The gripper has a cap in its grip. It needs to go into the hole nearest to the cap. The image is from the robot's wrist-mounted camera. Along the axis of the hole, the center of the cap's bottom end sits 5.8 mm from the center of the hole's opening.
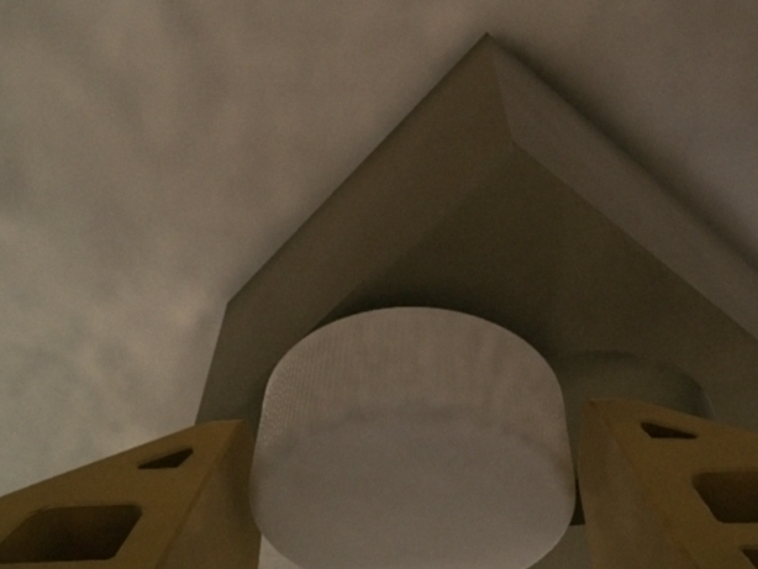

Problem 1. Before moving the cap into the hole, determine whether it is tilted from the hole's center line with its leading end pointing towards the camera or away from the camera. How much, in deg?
0.8° towards
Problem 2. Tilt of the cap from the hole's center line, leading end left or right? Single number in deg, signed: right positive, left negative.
1.9
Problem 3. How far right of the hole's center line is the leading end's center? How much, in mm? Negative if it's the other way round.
-21
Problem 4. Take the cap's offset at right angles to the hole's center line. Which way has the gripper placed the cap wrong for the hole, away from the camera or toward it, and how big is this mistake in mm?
Toward the camera, 17 mm.
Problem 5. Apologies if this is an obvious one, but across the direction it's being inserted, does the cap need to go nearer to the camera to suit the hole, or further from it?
further
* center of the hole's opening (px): [580, 446]
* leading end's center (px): [413, 416]
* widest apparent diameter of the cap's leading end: 298 px
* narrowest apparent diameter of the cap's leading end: 196 px
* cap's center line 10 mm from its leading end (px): [412, 486]
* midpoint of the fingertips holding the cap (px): [413, 449]
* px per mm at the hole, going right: 7.3
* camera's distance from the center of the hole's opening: 11.5 cm
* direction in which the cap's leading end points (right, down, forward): [0.00, -0.60, 0.80]
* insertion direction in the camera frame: [-0.03, -0.58, 0.81]
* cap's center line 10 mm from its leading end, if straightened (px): [415, 485]
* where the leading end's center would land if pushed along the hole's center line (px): [413, 380]
